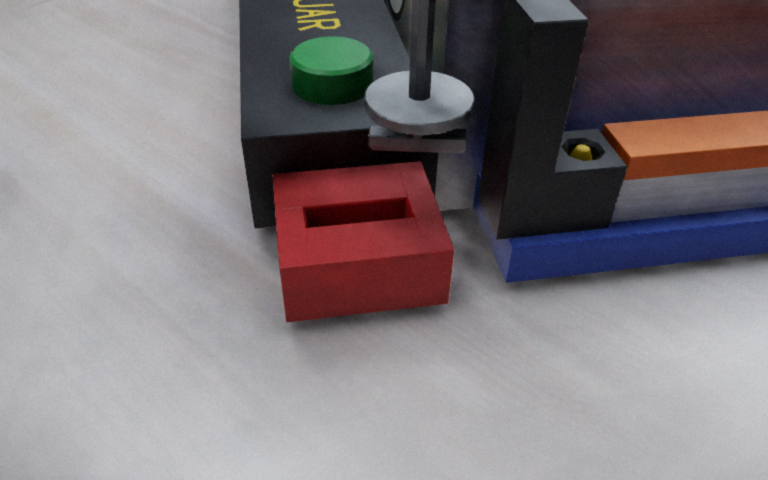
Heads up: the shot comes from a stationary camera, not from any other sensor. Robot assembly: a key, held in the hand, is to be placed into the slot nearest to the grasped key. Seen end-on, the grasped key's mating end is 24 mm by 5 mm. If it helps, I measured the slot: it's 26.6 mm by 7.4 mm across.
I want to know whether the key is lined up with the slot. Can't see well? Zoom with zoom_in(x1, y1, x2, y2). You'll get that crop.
zoom_in(200, 0, 510, 310)
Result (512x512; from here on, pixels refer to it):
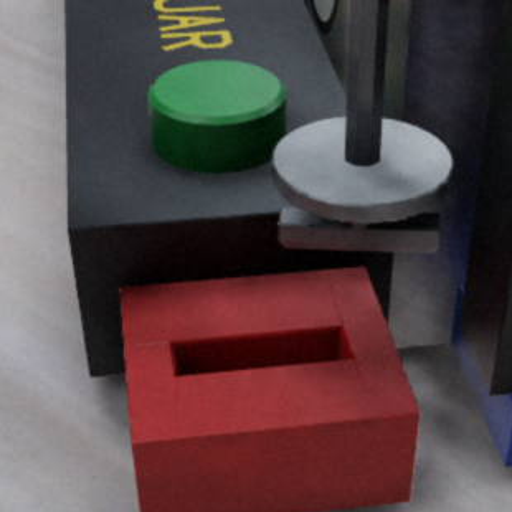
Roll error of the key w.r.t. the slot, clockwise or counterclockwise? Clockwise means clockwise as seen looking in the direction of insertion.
clockwise
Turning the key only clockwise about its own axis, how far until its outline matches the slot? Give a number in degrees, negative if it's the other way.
-13
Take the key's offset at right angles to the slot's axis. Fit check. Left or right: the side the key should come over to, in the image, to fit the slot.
Left
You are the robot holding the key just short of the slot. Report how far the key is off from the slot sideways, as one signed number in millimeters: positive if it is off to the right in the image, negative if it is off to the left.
+14.5 mm
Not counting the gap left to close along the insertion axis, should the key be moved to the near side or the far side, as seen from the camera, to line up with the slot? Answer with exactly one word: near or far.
near
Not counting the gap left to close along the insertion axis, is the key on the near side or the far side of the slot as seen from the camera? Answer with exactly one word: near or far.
far
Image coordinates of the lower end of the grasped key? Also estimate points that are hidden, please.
[358, 246]
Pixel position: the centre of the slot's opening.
[261, 350]
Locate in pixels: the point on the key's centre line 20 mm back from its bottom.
[363, 125]
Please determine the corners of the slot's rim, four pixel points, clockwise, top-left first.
[172, 342], [341, 327], [351, 357], [176, 374]
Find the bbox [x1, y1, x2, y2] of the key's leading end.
[279, 235, 436, 257]
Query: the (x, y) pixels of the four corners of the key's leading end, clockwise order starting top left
[282, 235], [435, 240], [436, 257], [279, 251]
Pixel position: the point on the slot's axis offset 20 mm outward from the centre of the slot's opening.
[259, 240]
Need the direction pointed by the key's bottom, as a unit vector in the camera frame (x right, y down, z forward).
[-0.01, 0.75, 0.66]
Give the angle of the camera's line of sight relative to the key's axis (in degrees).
57
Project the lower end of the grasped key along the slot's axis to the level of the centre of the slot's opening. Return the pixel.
[353, 322]
